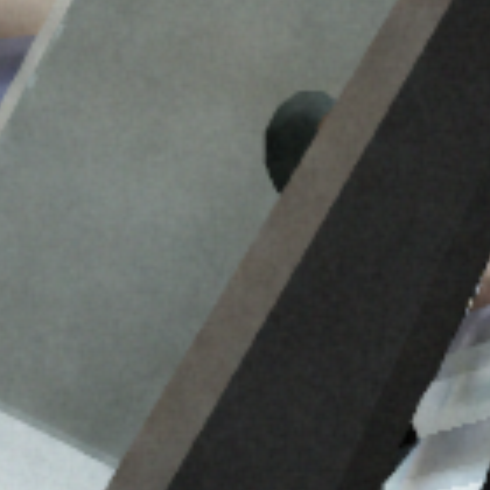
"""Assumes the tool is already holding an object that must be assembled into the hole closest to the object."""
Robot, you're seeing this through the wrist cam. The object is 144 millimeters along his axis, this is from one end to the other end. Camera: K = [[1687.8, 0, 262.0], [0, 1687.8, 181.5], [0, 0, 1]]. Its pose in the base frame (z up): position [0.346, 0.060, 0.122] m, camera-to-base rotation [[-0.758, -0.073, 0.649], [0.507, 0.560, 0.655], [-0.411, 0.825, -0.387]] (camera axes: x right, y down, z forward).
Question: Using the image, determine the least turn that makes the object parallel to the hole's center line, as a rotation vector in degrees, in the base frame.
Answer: [10, -15, -3]
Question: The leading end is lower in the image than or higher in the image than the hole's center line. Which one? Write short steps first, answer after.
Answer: Leading end at (344, 137), hole at (322, 154)
Gap along the axis ≈ 12.4 mm
Pushed straight in, it lands at (296, 173)
Its miss has a component of 22.1 px down in the image
Scale that way ≈ 9.77 px/mm
Offset = 22.1 / 9.77 = 2.3 mm
Final answer: Lower
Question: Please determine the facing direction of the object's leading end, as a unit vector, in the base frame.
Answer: [0.75, 0.58, -0.31]
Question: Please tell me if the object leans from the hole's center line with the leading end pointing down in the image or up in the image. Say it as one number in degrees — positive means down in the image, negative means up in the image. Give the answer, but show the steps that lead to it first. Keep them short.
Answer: Leading end at (344, 137)
10 mm back along its center line: (367, 132)
If it were straight, that would be at (388, 104)
The difference has a component of 28.4 px down in the image
At about 11.14 px/mm, that's 28.4 / 11.14 = 2.5 mm
Its tail end leans asin(2.5 / 10) = 14° that way, so its leading end points up in the image
Final answer: -14
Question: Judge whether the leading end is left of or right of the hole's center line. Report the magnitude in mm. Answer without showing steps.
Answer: Left, 2.8 mm
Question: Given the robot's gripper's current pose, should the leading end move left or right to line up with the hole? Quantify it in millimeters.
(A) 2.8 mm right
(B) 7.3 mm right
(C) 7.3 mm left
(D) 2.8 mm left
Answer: A
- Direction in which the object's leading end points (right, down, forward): [-0.15, 0.02, 0.99]
